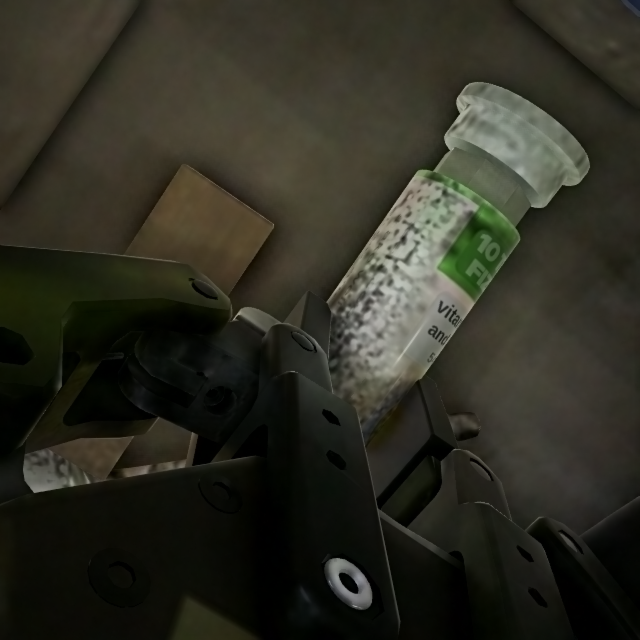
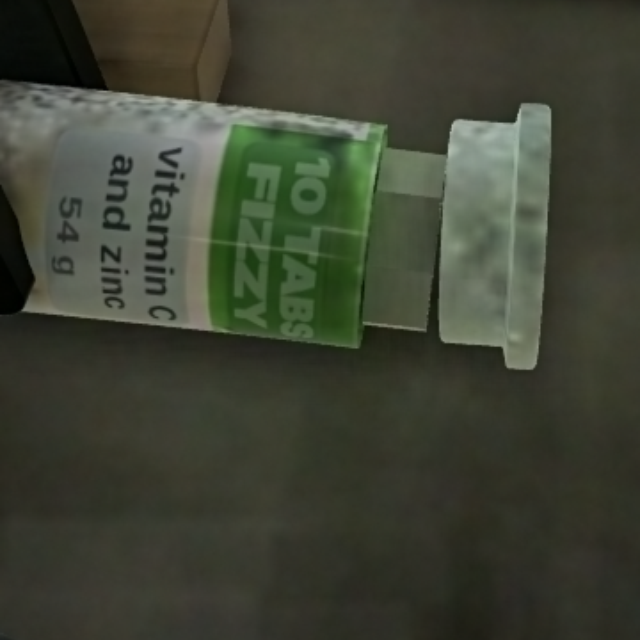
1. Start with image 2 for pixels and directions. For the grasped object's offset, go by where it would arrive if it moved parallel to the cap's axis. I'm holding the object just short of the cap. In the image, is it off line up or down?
down
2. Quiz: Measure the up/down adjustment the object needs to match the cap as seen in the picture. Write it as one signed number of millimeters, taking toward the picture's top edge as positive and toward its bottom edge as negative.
+2 mm
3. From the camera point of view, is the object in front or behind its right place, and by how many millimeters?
Behind, 1 mm
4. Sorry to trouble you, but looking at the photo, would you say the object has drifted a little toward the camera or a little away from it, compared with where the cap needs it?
away
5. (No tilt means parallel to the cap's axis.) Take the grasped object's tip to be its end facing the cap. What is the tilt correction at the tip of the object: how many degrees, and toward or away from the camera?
3.3° toward the camera
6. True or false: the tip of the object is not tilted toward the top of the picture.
True
